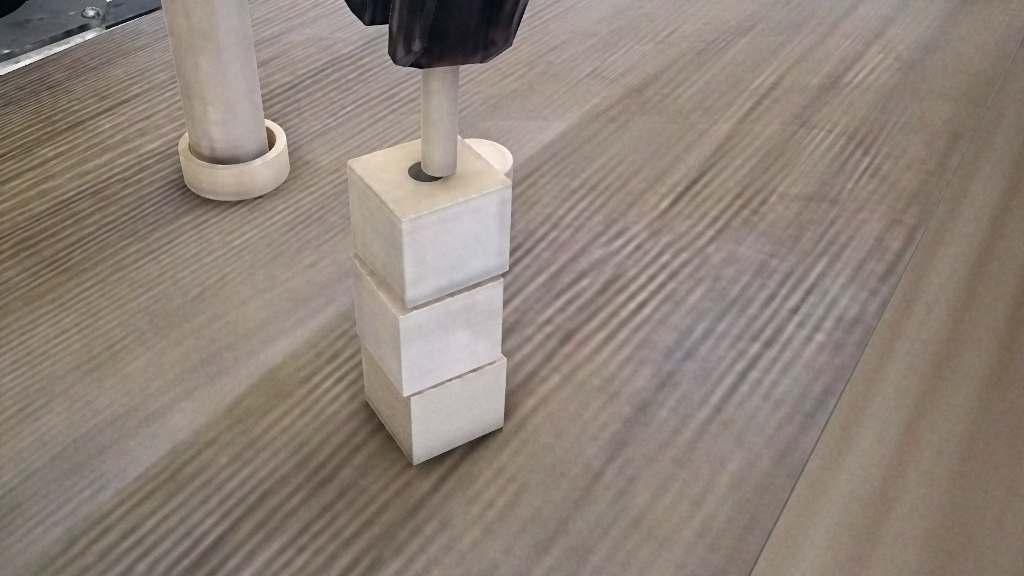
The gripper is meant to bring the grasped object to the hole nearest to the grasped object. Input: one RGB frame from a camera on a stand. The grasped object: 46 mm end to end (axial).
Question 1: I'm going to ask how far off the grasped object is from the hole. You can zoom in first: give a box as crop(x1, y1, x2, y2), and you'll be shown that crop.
crop(360, 30, 530, 200)
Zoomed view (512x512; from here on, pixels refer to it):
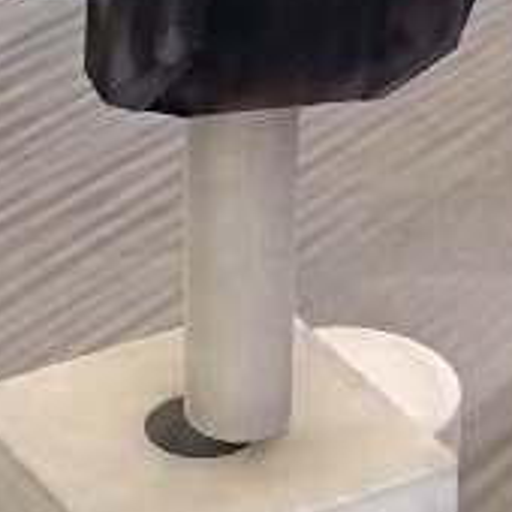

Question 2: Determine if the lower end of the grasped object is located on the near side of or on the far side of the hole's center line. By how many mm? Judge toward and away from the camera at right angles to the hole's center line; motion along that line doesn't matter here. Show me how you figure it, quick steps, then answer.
Lower end at (238, 415), hole at (202, 424)
Gap along the axis ≈ 0.7 mm
Pushed straight in, it lands at (238, 422)
Its miss has a component of 1.6 px to the far side
Scale that way ≈ 6.74 px/mm
Offset = 1.6 / 6.74 = 0.2 mm
Final answer: Far side, 0.2 mm

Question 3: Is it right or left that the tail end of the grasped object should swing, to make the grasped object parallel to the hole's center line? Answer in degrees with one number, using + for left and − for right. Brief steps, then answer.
Lower end at (238, 415)
20 mm back along its center line: (240, 191)
If it were straight, that would be at (234, 190)
The difference has a component of 6.0 px right
At about 13.23 px/mm, that's 6.0 / 13.23 = 0.5 mm
Its tail end leans asin(0.5 / 20) = 1° that way, so its lower end points left
Final answer: 1
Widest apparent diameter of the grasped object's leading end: 108 px
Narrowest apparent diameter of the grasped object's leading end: 58 px
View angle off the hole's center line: 58°
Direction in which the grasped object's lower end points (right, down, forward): [-0.06, 0.77, 0.64]
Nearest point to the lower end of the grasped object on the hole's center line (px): (202, 417)
